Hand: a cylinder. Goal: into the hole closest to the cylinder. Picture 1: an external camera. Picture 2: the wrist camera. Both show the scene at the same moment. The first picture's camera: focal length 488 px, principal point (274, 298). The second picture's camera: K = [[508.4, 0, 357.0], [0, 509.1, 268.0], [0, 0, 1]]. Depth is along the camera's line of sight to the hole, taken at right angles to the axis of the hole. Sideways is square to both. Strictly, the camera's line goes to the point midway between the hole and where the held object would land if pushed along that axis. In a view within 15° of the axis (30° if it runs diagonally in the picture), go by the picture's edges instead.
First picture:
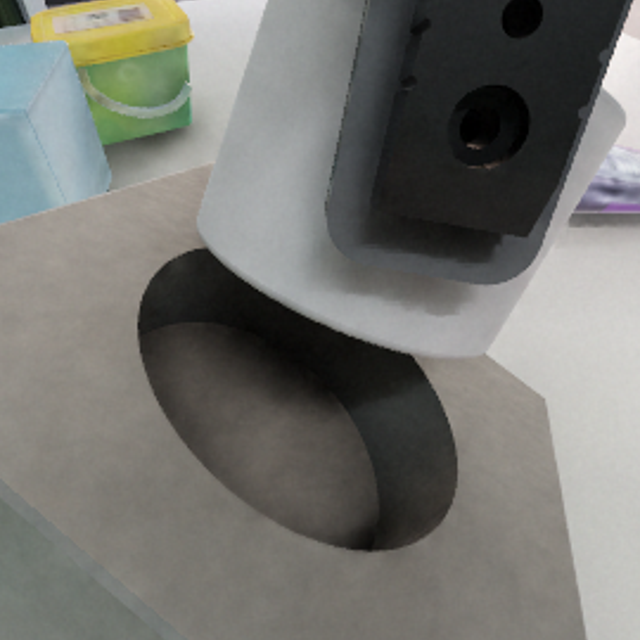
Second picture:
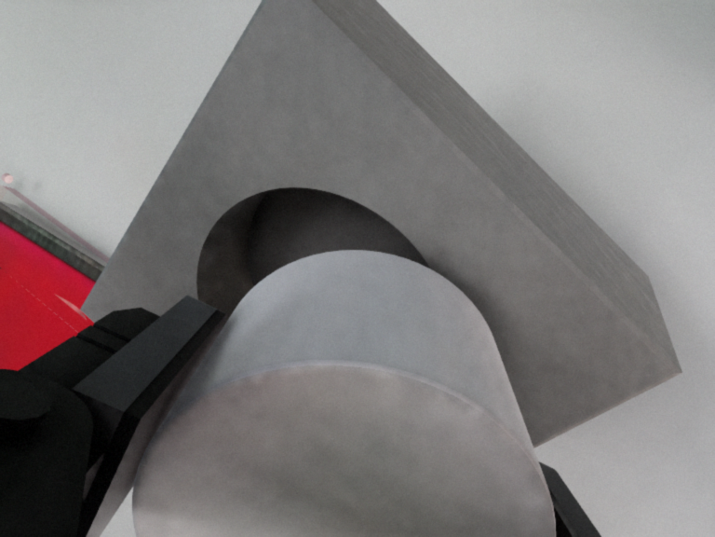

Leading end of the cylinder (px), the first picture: (340, 275)
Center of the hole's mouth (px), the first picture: (312, 365)
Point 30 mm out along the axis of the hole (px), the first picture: (432, 224)
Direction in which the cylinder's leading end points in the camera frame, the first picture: [-0.36, 0.87, 0.35]
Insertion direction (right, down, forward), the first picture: [-0.49, 0.69, 0.53]
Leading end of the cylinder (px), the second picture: (357, 378)
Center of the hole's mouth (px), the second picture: (314, 321)
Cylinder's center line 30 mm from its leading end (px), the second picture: (343, 502)
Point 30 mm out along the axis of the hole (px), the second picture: (239, 411)
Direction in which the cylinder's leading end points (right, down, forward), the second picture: [0.07, -0.38, 0.92]
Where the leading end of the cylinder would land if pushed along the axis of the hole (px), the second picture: (373, 350)
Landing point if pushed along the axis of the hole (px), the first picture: (311, 313)
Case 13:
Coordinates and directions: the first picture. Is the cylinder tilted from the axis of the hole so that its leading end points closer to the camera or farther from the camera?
Closer
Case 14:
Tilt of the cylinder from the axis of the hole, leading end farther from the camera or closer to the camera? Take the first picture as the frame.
Closer
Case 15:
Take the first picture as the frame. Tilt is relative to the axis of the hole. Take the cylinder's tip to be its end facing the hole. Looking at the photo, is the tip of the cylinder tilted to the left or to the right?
To the right.
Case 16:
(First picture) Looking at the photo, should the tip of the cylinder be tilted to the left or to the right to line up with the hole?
To the left.
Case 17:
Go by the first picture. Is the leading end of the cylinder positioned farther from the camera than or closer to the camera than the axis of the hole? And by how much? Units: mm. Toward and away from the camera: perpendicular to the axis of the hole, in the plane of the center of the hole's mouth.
Farther, 12.9 mm
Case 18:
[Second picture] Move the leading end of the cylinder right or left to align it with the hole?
Left
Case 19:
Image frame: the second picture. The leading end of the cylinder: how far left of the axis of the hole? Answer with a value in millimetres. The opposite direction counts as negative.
-13.9
